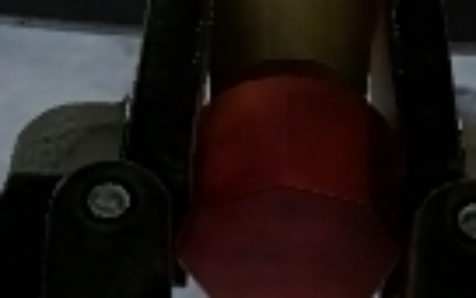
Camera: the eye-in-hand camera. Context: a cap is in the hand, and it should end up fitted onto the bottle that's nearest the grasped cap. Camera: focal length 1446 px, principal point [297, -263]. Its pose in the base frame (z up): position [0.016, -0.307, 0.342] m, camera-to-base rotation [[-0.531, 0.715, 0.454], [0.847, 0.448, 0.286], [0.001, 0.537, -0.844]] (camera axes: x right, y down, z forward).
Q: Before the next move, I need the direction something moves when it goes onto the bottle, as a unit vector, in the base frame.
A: [0.00, 0.00, -1.00]
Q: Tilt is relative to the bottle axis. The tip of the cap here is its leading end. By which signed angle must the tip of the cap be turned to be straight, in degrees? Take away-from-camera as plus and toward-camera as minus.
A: +3°
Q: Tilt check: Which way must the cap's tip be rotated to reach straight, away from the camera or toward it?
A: The tip must be rotated 3° away from the camera.
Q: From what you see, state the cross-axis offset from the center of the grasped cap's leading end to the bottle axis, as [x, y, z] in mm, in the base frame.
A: [0.3, -0.2, 0.0]
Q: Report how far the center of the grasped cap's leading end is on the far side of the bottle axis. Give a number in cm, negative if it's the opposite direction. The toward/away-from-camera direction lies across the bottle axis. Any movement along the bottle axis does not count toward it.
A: -0.01
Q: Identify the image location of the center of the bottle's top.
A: [288, 114]
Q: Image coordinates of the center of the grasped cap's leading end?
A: [290, 146]
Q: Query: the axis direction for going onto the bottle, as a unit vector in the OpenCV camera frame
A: [0.00, -0.54, 0.84]
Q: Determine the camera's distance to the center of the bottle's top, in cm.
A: 17.6 cm
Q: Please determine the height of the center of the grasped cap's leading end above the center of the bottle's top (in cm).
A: 0.50 cm
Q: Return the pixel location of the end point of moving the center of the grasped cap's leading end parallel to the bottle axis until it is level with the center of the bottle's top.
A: [290, 113]
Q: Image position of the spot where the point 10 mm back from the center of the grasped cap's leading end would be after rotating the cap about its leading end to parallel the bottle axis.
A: [290, 217]
